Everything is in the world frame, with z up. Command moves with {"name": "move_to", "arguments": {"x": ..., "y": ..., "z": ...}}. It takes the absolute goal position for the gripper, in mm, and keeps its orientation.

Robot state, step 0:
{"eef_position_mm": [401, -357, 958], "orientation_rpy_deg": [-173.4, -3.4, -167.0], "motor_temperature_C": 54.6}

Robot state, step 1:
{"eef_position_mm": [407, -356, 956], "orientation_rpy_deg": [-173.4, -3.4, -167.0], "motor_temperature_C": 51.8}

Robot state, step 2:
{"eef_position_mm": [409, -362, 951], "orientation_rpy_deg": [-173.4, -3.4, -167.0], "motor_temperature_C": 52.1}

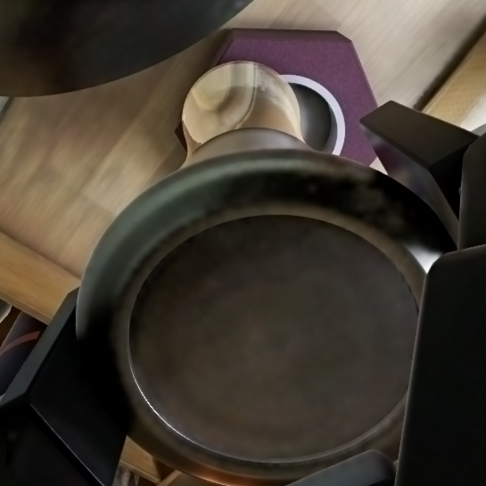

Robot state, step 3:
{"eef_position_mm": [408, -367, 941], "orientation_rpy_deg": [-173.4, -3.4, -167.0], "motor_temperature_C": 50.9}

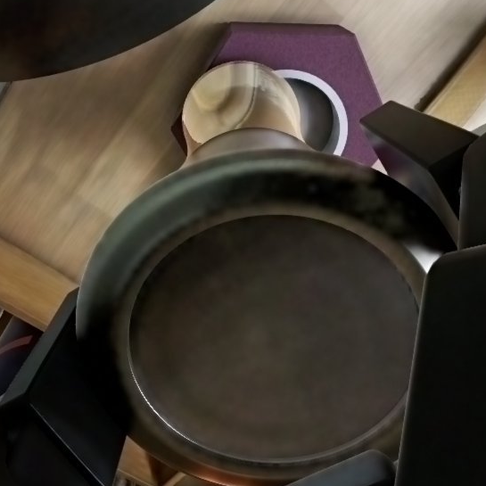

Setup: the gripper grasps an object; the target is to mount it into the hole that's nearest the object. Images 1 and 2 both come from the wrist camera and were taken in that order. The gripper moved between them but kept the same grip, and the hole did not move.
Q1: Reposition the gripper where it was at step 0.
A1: {"name": "move_to", "arguments": {"x": 401, "y": -357, "z": 958}}
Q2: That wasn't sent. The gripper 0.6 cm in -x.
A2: {"name": "move_to", "arguments": {"x": 402, "y": -367, "z": 941}}
